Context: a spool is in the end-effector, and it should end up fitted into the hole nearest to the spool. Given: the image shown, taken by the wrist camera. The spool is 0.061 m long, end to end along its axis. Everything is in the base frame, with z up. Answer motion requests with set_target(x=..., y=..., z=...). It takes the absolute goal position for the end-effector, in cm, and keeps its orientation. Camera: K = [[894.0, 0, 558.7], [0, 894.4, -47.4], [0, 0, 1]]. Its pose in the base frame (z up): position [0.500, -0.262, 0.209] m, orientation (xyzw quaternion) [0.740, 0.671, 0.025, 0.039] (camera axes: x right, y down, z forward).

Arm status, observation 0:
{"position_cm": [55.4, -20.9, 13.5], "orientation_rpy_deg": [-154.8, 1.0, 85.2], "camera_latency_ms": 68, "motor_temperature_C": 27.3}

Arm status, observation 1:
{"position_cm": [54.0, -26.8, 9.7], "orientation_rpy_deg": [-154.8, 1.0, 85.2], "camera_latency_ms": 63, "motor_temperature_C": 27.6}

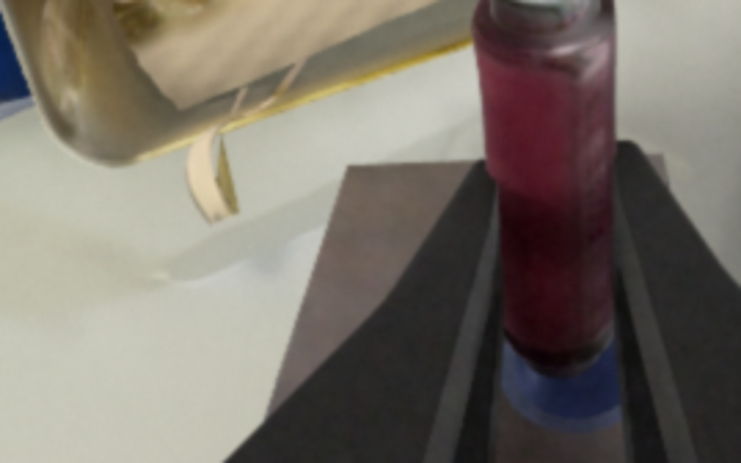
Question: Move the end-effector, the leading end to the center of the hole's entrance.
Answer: set_target(x=54.2, y=-26.6, z=9.9)
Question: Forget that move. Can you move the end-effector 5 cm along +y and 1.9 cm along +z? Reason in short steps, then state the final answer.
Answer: Now at [54.0, -26.8, 9.7]
Move by [0.0, 5.0, 1.9]
x: 54.0 + 0.0 = 54.0
y: -26.8 + 5.0 = -21.8
z: 9.7 + 1.9 = 11.6
Final answer: set_target(x=54.0, y=-21.8, z=11.6)
